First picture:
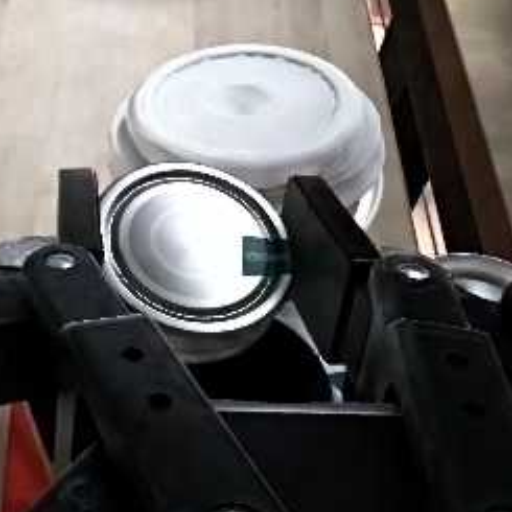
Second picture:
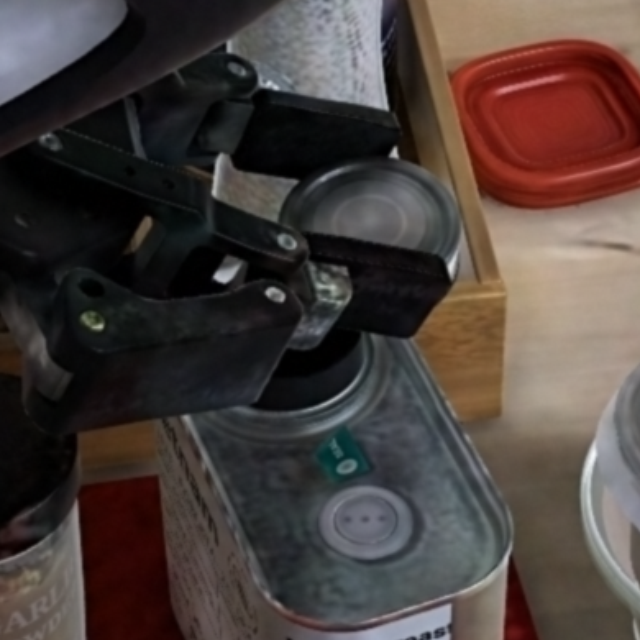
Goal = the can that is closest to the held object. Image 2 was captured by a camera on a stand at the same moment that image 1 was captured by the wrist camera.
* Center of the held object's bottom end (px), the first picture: x=179, y=274
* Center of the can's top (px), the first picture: x=237, y=388
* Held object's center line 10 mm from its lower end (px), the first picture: x=189, y=249
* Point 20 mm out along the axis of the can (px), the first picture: x=254, y=340
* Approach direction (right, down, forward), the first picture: [0.02, 0.63, 0.78]
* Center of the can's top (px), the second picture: x=282, y=321
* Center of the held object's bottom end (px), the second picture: x=369, y=257
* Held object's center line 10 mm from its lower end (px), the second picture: x=369, y=230
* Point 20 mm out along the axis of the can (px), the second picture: x=280, y=261
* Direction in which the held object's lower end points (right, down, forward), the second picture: [0.03, 0.60, 0.80]
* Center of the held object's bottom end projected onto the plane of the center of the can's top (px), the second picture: x=369, y=275
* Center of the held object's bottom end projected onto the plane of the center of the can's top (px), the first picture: x=176, y=289

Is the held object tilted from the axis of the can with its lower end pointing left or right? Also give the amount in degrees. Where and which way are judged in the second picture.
0°

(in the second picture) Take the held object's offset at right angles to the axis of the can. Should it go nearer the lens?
Yes

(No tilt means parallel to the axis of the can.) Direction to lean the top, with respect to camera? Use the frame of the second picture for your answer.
Away from the camera.

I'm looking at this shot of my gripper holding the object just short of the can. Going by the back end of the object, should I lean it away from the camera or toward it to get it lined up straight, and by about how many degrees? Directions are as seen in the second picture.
Away from the camera, 7°

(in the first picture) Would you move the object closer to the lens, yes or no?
Yes

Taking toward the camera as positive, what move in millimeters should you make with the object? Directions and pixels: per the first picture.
19.2 mm
